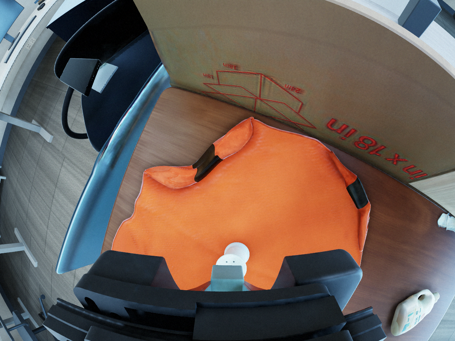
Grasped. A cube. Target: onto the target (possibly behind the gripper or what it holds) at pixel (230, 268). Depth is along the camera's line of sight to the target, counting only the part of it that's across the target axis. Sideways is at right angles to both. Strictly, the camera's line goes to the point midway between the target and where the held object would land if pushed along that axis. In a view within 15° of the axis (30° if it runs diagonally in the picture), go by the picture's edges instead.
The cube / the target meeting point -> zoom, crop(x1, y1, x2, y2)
crop(180, 230, 280, 330)
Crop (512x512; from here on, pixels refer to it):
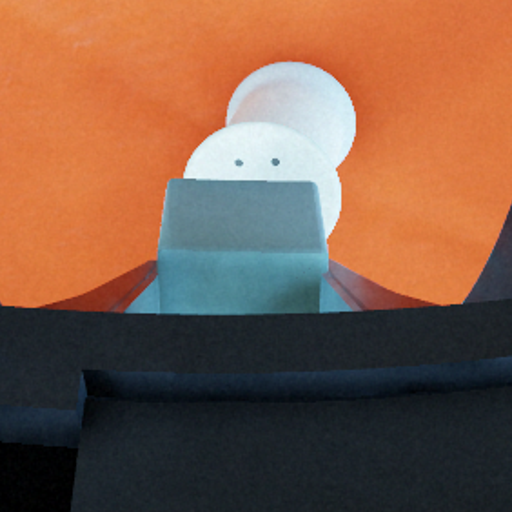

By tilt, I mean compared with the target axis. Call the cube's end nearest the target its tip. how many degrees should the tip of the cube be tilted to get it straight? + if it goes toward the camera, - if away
-4.9°

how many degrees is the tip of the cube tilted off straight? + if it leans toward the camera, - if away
+4.9°

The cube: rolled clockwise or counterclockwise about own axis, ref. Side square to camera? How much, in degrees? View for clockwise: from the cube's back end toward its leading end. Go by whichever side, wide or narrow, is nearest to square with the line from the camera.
Clockwise, 1.5 degrees

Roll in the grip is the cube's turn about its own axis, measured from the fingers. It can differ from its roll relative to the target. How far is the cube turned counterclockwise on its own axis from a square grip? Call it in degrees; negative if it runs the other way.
-2.1

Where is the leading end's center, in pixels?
(240, 237)

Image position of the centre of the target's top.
(260, 197)

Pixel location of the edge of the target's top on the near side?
(288, 128)

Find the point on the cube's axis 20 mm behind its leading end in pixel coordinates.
(240, 306)

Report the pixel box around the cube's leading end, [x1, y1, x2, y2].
[167, 174, 318, 294]

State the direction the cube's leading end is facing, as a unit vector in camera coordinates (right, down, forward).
[0.00, -0.02, 1.00]

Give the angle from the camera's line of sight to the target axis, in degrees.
22.5 degrees

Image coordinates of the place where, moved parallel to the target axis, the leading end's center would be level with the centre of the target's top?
(258, 195)
